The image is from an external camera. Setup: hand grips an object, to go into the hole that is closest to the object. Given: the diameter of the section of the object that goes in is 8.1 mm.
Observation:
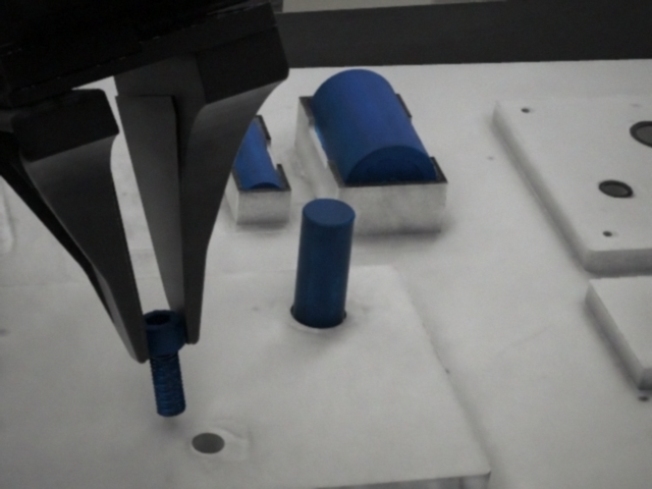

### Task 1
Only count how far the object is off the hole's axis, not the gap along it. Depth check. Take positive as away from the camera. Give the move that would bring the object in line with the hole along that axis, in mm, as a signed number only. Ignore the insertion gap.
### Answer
-8

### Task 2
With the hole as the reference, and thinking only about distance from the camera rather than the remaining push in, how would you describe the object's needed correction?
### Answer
Closer to the camera

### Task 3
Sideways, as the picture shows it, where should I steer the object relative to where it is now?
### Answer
Further right

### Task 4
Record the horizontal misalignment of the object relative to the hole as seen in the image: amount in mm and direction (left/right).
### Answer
11 mm left

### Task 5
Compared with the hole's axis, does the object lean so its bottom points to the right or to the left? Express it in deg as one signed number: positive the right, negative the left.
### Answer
10

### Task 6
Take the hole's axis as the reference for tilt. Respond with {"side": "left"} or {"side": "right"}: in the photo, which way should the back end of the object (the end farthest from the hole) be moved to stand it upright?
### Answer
{"side": "right"}

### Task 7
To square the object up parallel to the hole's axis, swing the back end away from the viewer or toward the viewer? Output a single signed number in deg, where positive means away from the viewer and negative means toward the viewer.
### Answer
-9

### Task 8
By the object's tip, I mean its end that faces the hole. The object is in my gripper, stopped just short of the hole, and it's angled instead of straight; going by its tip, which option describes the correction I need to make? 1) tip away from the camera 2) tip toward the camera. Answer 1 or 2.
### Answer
1

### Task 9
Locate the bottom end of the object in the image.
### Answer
(171, 410)

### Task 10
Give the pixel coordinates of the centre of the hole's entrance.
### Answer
(208, 442)

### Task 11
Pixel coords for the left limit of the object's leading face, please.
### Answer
(157, 411)

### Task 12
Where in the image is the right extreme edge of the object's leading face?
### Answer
(186, 408)

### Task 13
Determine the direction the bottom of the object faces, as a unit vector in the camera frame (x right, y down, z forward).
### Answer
[0.09, 0.91, 0.40]

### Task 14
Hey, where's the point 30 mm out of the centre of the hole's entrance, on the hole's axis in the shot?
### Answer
(213, 354)

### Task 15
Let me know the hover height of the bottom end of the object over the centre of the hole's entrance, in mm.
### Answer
5

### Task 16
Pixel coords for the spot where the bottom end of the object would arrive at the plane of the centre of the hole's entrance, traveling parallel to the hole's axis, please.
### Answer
(171, 423)

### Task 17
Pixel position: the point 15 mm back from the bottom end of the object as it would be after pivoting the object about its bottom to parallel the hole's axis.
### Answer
(173, 366)
